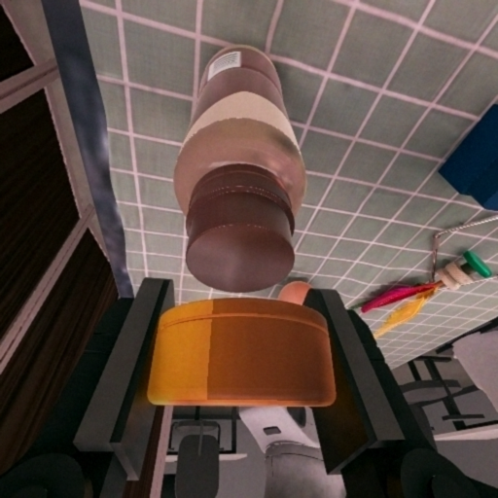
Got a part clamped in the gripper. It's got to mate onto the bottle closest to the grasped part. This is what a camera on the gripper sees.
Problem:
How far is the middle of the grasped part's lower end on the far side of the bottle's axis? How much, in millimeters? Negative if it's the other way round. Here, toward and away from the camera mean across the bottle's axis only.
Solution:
-3.6
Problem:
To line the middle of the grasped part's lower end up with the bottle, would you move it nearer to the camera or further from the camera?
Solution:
Further
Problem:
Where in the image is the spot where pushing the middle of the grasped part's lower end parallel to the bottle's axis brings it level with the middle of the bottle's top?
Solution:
[242, 257]
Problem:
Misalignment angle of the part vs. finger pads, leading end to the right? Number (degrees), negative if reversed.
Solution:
0
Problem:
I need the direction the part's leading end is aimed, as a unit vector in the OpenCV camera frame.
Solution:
[0.01, -0.85, 0.53]
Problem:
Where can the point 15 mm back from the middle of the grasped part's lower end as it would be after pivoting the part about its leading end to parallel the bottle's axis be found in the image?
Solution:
[244, 395]
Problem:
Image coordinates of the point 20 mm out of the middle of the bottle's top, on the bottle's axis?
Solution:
[241, 323]
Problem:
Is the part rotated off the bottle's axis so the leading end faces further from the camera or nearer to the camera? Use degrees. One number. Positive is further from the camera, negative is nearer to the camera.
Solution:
-10
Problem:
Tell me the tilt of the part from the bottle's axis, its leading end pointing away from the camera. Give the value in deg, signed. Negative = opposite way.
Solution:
-10
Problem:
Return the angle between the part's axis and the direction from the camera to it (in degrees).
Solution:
75°
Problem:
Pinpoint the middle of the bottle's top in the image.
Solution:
[240, 264]
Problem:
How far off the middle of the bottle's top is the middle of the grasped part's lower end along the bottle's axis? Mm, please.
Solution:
22.5 mm
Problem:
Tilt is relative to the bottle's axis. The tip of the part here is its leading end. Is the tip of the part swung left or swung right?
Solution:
It's swung right.
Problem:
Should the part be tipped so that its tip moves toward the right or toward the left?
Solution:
Its tip should move toward the left.
